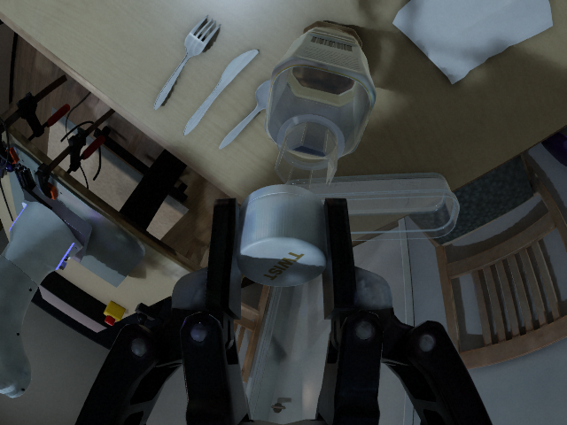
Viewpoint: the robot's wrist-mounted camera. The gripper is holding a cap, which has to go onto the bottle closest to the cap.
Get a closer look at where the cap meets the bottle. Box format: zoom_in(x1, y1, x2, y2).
zoom_in(200, 100, 390, 290)
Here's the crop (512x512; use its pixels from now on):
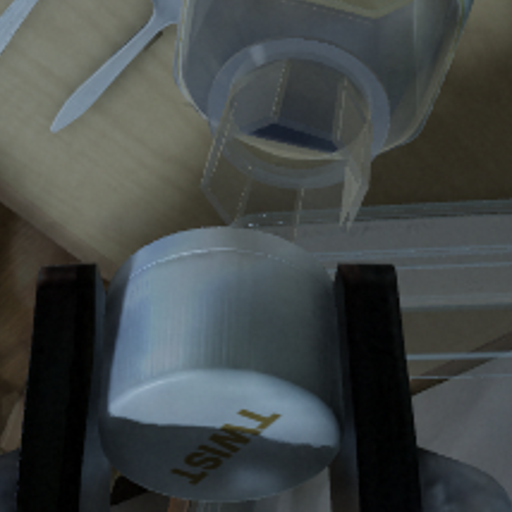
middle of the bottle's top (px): (282, 187)
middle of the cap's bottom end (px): (220, 313)
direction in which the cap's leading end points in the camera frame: [0.01, -0.73, 0.68]
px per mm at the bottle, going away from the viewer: 5.0
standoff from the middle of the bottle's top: 24.9 mm
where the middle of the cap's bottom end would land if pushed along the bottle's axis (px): (249, 199)
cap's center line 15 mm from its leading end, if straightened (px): (197, 401)

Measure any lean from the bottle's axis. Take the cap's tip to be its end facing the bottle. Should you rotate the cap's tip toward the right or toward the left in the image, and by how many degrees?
Toward the right, 10°

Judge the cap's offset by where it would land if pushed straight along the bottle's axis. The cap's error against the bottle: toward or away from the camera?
Away
